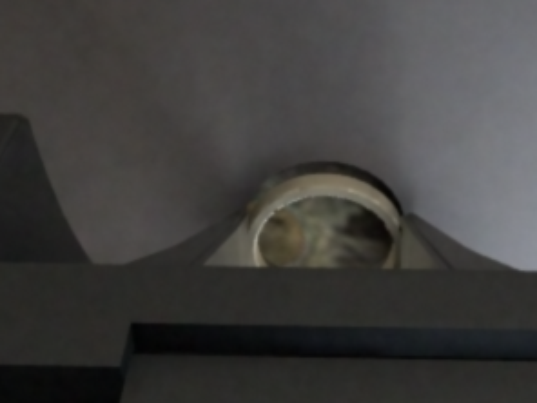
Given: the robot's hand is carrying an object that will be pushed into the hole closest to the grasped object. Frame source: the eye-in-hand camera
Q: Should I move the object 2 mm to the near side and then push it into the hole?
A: Yes. It's already straight, so go ahead.
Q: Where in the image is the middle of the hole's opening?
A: [324, 227]
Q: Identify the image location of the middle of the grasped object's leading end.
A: [324, 238]
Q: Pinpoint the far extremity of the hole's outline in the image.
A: [323, 289]
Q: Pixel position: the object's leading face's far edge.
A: [323, 300]
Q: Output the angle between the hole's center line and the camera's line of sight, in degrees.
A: 45°
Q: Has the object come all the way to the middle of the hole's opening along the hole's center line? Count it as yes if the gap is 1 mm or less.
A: Yes
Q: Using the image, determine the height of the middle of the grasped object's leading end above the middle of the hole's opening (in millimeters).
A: 1 mm
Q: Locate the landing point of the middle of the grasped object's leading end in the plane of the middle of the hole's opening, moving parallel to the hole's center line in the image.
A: [324, 235]
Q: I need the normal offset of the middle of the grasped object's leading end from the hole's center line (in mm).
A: 2 mm
